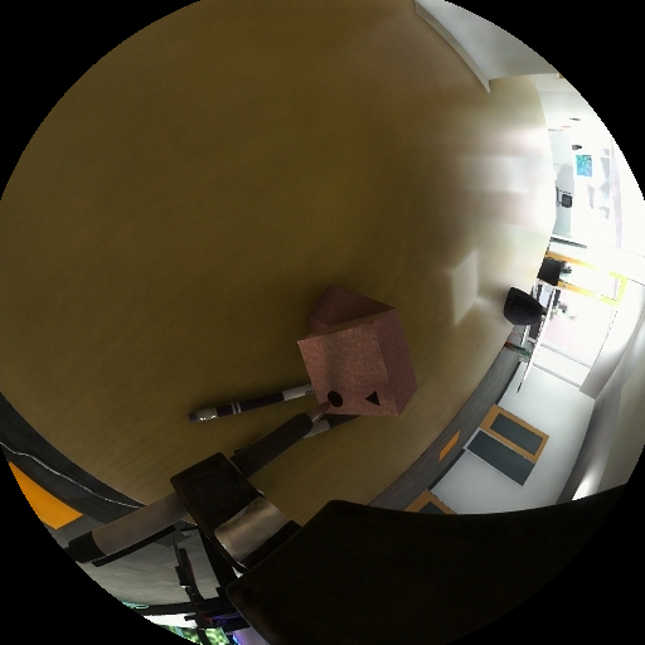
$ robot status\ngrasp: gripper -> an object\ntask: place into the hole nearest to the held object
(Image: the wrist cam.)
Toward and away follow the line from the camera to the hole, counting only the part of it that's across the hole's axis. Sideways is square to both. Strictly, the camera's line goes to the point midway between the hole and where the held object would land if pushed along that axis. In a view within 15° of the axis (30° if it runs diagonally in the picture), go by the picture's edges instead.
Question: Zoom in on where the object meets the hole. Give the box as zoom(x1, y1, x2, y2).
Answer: zoom(260, 340, 390, 470)
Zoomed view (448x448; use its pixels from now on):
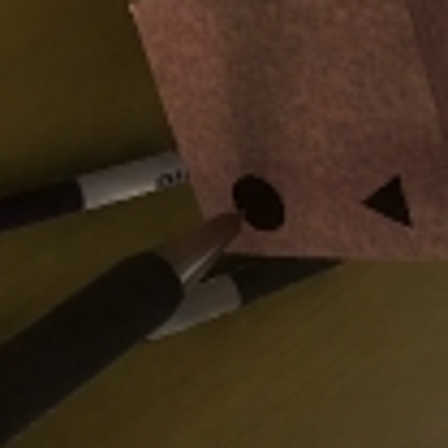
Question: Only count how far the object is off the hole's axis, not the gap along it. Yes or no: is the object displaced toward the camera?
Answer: No
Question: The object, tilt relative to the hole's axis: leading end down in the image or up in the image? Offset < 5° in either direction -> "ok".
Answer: ok
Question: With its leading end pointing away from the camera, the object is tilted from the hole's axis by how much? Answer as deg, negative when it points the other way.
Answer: -1
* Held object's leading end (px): [243, 212]
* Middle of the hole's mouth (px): [258, 204]
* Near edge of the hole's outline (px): [275, 189]
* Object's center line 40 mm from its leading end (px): [37, 371]
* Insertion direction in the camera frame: [0.61, -0.24, 0.75]
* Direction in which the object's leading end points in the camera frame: [0.62, -0.25, 0.75]
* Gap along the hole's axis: 1.6 mm
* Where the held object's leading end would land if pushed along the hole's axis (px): [250, 207]
